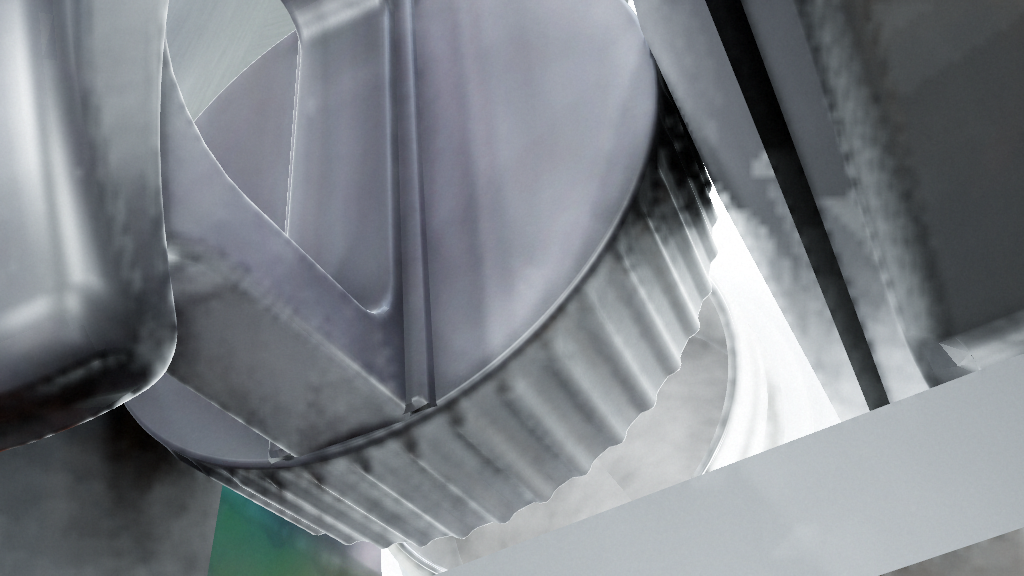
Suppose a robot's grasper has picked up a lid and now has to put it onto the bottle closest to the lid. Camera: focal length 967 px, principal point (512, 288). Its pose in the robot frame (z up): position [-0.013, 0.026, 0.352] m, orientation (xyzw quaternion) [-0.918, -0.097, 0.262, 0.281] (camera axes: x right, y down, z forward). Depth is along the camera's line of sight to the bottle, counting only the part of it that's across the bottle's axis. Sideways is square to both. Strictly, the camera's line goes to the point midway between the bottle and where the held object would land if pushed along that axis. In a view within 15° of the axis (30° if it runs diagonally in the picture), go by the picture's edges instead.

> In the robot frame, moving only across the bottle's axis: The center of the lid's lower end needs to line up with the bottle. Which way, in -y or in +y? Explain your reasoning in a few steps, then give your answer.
Move right ≈ -0.2 mm, along [0.60, 0.80, 0.00]
Move away from the camera ≈ -3.7 mm, along [-0.80, 0.60, 0.00]
y: -0.2 × 0.8 + -3.7 × 0.6 = -2.4 mm
Answer: -y
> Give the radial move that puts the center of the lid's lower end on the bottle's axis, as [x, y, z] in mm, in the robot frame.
[2.8, -2.4, 0.0]
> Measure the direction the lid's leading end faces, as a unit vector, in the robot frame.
[-0.01, 0.03, -1.00]
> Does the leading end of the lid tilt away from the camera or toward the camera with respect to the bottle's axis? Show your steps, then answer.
If it were straight, the lid would be seen about 48° from end-on
It's seen about 46° from end-on
Its top leans 48 - 46 = 2° toward the camera, so its leading end points away from the camera
Answer: Away
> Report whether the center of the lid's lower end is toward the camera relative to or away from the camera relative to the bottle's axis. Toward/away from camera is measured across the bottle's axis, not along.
Away
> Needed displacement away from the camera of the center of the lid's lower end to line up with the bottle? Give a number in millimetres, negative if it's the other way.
-3.7
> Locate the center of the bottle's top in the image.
(535, 388)
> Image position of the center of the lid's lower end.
(451, 284)
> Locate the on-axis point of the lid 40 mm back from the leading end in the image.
(251, 54)
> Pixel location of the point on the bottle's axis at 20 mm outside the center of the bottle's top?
(468, 308)
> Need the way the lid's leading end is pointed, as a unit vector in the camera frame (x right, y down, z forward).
[0.43, 0.54, 0.72]
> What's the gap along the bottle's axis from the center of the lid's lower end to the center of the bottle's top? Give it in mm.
21.6 mm
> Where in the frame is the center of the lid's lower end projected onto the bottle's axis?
(462, 301)
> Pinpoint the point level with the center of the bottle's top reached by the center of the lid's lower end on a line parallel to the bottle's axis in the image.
(523, 371)
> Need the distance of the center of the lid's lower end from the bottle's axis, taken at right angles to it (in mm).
3.7 mm
